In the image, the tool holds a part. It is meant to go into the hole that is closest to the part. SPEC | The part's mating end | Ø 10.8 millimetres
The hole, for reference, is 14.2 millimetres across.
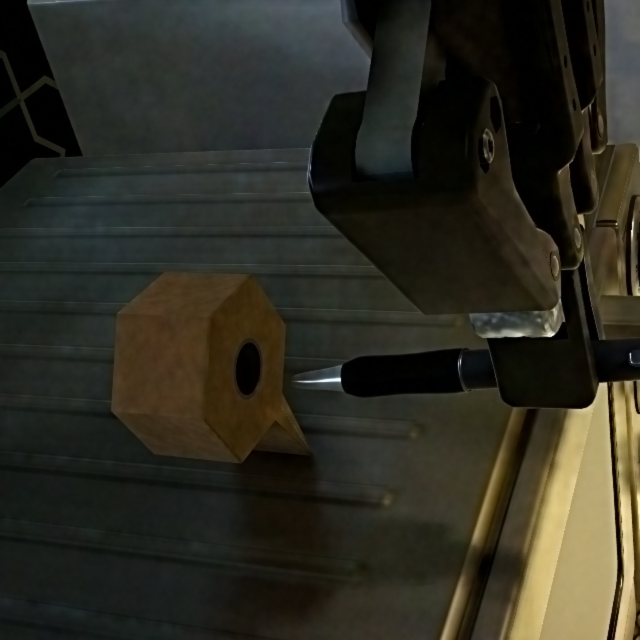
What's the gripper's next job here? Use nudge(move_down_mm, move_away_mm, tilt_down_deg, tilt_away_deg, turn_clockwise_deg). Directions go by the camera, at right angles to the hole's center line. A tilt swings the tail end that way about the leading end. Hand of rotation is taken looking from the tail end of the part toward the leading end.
nudge(-2.5, 3.3, 7, 4, 0)

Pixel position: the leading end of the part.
(293, 381)

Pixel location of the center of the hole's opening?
(248, 368)

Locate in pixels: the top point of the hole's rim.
(250, 342)

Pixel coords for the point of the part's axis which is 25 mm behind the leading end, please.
(379, 375)

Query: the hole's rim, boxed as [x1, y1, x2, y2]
[235, 342, 260, 394]

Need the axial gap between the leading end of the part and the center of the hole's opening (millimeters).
15.2

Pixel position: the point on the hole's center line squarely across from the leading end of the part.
(299, 372)

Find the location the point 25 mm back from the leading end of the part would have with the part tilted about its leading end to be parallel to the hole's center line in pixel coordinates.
(382, 387)

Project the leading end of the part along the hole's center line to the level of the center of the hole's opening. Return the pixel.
(241, 377)
